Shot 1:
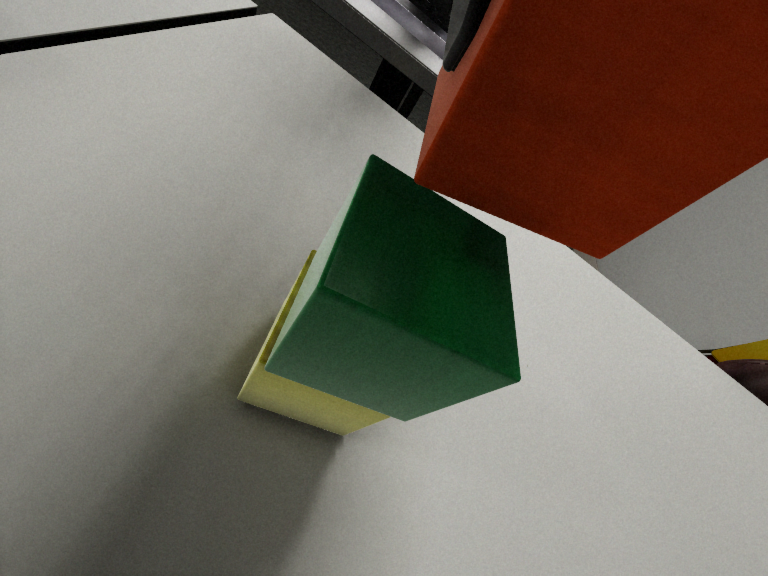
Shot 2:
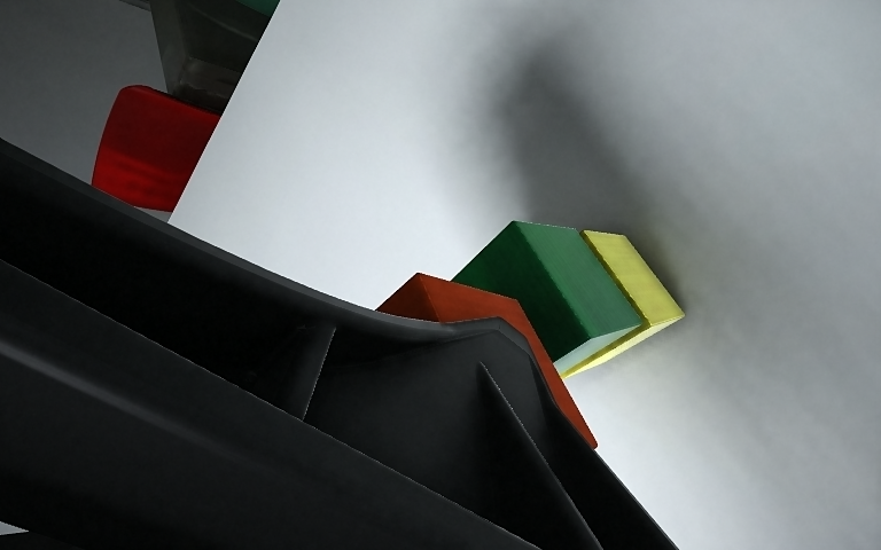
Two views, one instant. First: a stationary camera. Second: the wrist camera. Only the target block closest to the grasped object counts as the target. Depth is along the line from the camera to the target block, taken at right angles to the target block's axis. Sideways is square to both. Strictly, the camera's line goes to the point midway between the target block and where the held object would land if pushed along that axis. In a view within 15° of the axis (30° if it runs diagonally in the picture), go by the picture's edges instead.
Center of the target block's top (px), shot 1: (439, 254)
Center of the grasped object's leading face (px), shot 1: (509, 159)
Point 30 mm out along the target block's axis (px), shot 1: (539, 159)
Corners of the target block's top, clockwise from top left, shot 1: (371, 150), (507, 235), (524, 383), (315, 287)
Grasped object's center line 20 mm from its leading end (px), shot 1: (567, 85)
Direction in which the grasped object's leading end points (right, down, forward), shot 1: [-0.30, 0.46, 0.83]
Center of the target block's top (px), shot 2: (500, 313)
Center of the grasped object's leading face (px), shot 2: (494, 403)
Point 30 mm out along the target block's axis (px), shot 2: (446, 321)
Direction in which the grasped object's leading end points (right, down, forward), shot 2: [0.63, 0.18, 0.76]
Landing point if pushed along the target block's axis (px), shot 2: (523, 391)
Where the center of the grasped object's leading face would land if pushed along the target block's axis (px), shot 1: (466, 204)
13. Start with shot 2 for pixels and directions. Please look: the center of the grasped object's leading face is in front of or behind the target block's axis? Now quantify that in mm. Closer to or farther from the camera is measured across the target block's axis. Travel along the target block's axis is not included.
In front, 0.4 mm
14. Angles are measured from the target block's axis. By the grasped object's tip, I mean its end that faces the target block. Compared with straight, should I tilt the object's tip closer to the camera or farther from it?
Closer to the camera.
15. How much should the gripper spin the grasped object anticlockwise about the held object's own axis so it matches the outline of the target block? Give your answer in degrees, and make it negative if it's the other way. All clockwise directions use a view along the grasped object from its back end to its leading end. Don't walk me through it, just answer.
-1
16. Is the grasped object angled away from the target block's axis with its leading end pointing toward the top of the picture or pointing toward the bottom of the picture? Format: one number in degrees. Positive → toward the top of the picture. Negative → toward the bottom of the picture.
-10
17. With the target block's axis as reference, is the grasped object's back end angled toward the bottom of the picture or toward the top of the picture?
Up
